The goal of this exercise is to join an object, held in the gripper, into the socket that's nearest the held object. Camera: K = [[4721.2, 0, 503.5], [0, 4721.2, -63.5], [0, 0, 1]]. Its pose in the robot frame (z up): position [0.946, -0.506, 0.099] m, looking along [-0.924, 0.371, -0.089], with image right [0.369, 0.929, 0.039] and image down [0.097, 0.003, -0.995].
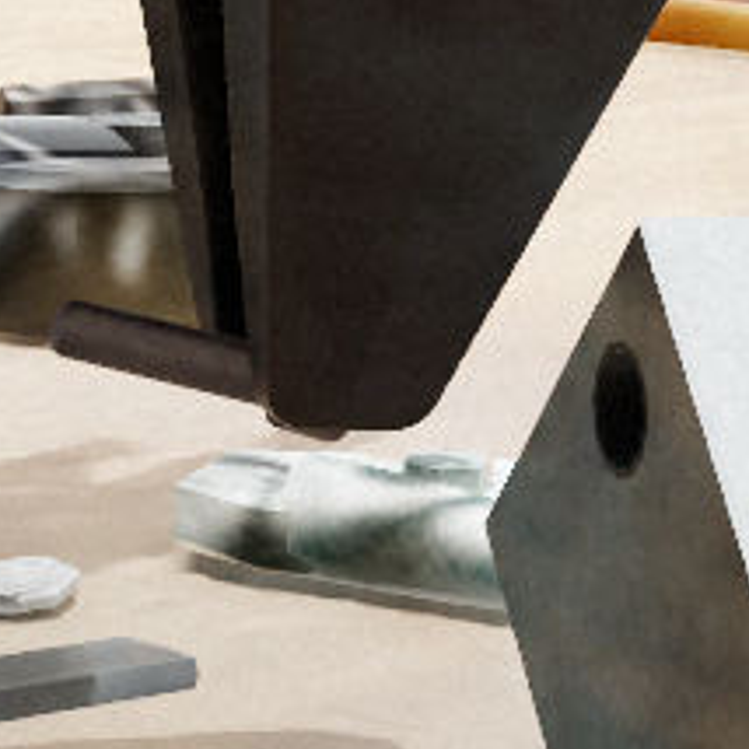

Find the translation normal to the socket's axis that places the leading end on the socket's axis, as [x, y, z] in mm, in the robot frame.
[-0.5, 0.0, -1.7]

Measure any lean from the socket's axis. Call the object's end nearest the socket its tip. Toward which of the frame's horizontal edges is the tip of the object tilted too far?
Toward the bottom edge

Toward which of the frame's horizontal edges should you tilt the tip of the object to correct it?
Toward the top edge

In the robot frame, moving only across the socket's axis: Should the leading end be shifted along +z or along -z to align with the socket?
-z

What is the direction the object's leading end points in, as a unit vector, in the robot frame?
[0.05, 0.97, -0.25]

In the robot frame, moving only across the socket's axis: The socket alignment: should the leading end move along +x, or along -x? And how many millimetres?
0.5 mm -x

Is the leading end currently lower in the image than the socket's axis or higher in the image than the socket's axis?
Higher
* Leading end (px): (347, 396)
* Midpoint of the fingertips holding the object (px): (335, 414)
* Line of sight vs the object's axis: 71 deg
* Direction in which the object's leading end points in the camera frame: [0.91, 0.25, 0.34]
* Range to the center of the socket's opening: 31.8 cm
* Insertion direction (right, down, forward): [0.93, 0.00, 0.37]
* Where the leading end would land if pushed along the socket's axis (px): (624, 386)
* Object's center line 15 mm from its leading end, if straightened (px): (127, 404)
